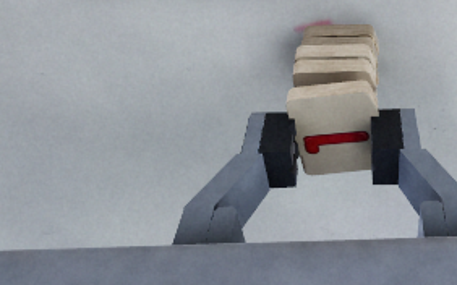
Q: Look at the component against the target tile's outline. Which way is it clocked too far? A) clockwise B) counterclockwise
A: B
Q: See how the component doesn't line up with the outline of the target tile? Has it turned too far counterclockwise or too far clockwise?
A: counterclockwise
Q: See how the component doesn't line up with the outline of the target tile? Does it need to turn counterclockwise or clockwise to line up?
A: clockwise
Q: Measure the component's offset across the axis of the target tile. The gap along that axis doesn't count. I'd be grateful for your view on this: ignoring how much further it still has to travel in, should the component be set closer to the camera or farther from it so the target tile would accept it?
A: farther
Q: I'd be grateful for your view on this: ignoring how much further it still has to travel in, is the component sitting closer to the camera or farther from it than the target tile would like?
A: closer
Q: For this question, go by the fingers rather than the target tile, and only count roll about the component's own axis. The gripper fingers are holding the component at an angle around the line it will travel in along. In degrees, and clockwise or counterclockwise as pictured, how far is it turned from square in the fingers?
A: 5.9 degrees, counterclockwise
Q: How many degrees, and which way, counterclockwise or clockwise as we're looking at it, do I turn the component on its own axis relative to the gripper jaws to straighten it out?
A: 5.9 degrees clockwise
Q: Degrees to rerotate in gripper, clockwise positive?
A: +5.9°
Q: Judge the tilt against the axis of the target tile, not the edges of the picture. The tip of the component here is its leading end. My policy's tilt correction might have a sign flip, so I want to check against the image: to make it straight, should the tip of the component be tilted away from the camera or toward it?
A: The tip should be tilted toward the camera.
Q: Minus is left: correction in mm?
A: -1.0 mm
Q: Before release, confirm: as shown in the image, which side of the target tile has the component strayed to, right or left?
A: Right
